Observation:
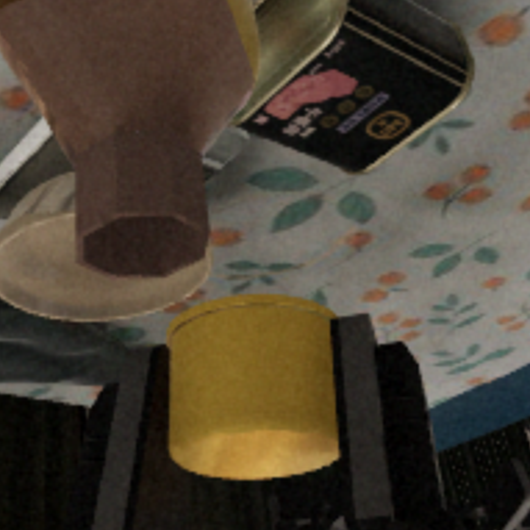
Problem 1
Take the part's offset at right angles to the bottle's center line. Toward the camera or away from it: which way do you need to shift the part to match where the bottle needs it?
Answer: Toward
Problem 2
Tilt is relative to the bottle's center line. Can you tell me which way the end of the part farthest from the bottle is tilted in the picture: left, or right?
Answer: Left
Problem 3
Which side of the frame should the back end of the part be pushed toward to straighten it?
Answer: Right
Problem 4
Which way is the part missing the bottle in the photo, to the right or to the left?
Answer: It's missing it to the right.
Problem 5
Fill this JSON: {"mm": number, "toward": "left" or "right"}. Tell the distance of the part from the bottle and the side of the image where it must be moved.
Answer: {"mm": 19, "toward": "left"}
